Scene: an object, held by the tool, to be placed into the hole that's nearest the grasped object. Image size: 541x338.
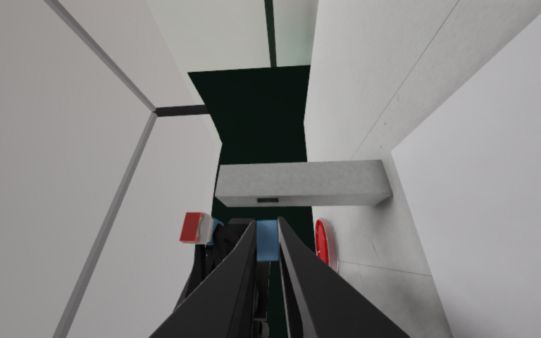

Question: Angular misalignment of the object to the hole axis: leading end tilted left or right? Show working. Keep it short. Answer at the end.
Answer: Leading end at [267, 219]
20 mm back along its center line: [267, 253]
If it were straight, that would be at [266, 254]
The difference has a component of 1.8 px right
At about 1.66 px/mm, that's 1.8 / 1.66 = 1.1 mm
Its rear end leans asin(1.1 / 20) = 3° that way, so its leading end points left
Answer: left

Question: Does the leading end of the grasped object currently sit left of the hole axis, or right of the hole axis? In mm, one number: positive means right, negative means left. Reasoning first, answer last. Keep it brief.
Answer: Leading end at [267, 219], hole at [267, 200]
Gap along the axis ≈ 13.2 mm
Pushed straight in, it lands at [267, 200]
Its miss has a component of 0.1 px right
Scale that way ≈ 1.45 px/mm
Offset = 0.1 / 1.45 = 0.1 mm
Answer: 0.1

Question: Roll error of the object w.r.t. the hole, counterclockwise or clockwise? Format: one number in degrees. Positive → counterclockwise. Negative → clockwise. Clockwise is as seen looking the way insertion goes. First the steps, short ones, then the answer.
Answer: Across its leading end, its midline runs from [256, 220] to [278, 219]
Matched to the hole, that would run from [256, 220] to [278, 219]
So it's rolled about 0°
Answer: 0

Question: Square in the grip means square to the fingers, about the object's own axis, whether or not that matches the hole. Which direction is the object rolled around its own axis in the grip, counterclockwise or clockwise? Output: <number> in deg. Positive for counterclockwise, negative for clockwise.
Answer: 6
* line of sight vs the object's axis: 85°
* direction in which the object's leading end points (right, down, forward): [-0.03, -0.93, 0.37]
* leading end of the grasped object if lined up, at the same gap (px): [266, 219]
